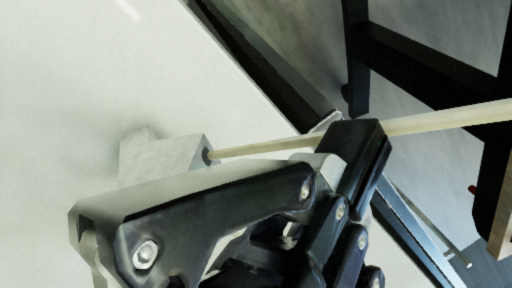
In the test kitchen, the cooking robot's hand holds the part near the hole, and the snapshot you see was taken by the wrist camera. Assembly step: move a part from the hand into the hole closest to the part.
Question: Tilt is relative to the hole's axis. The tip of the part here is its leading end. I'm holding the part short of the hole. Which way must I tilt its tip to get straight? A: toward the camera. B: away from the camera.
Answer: A
